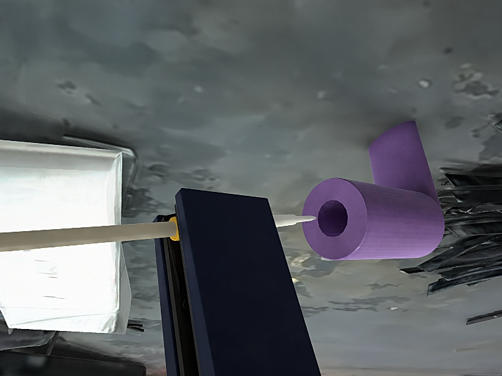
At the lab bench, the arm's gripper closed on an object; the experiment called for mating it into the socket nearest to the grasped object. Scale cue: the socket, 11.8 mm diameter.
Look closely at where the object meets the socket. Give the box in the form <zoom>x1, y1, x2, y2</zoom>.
<zoom>250, 180, 350, 280</zoom>
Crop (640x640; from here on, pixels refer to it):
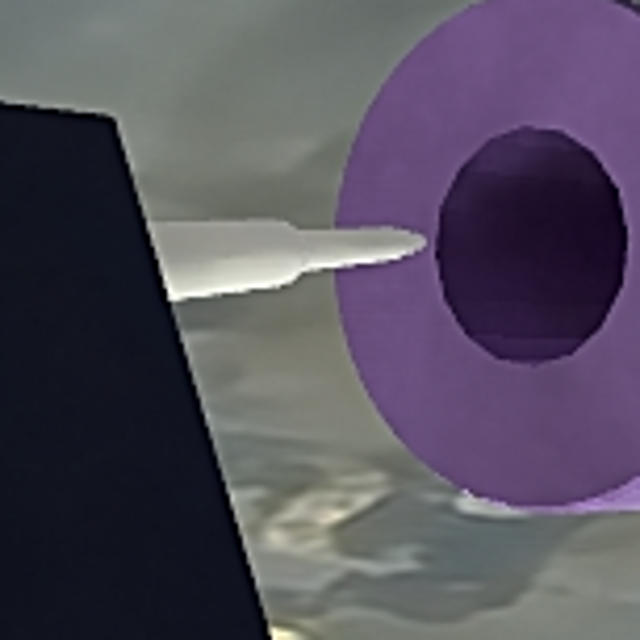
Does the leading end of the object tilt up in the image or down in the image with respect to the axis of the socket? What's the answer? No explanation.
Up
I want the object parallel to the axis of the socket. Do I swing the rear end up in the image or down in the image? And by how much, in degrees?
Up, 6°
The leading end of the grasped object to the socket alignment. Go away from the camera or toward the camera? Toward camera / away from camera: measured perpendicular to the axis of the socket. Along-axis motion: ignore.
Toward
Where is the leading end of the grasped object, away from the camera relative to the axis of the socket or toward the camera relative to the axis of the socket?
Away
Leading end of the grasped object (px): (421, 241)
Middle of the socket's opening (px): (528, 245)
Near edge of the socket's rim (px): (628, 252)
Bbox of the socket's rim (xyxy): [436, 127, 627, 363]
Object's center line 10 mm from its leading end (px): (280, 252)
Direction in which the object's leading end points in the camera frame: [0.78, -0.01, 0.63]
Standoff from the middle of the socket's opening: 2 mm
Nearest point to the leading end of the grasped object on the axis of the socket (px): (498, 243)
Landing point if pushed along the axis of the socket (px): (451, 243)
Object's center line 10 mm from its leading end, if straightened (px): (288, 231)
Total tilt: 7°
